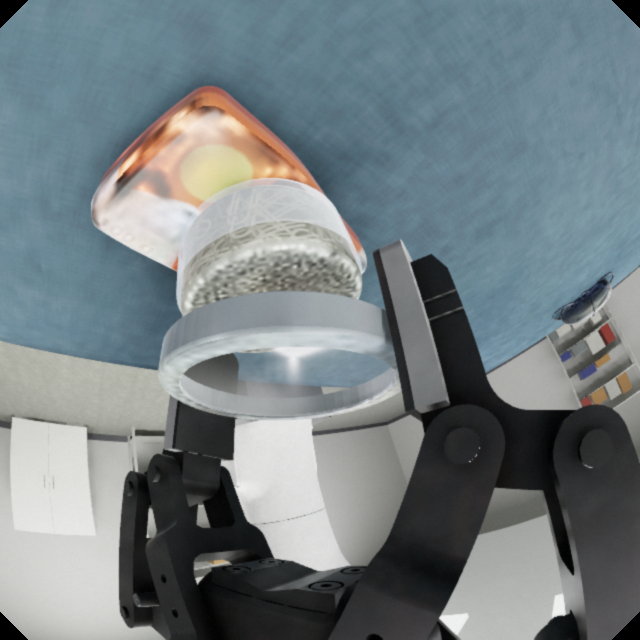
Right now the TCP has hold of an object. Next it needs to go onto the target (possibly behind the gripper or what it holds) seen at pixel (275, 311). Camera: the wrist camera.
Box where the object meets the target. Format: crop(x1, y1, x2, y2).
crop(80, 150, 460, 530)
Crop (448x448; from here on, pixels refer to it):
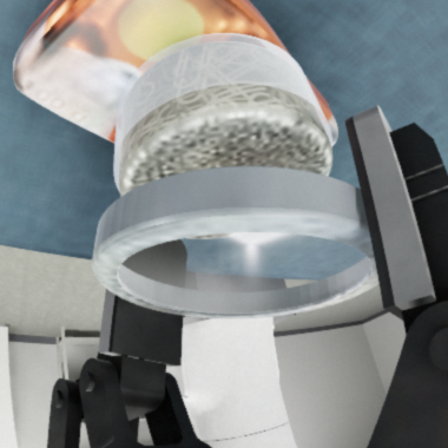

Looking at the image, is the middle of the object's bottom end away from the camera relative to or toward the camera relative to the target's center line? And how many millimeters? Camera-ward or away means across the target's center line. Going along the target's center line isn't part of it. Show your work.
Leading end at (243, 252), target at (230, 190)
Gap along the axis ≈ 19.7 mm
Pushed straight on, it lands at (227, 180)
Its miss has a component of 11.0 px toward the camera
Scale that way ≈ 2.27 px/mm
Offset = 11.0 / 2.27 = 4.8 mm
Answer: toward, 4.8 mm

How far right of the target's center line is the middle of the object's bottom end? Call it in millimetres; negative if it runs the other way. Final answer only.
-0.2

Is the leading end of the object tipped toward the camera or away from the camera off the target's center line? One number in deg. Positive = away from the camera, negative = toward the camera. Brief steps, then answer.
Leading end at (243, 252)
10 mm back along its center line: (245, 297)
If it were straight, that would be at (254, 296)
The difference has a component of 0.0 px toward the camera
At about 1.34 px/mm, that's 0.0 / 1.34 = 0.0 mm
Its tail end leans asin(0.0 / 10) = 0° that way
Answer: 0
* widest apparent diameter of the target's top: 216 px
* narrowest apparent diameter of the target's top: 126 px
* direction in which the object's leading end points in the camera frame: [-0.08, -0.85, 0.52]
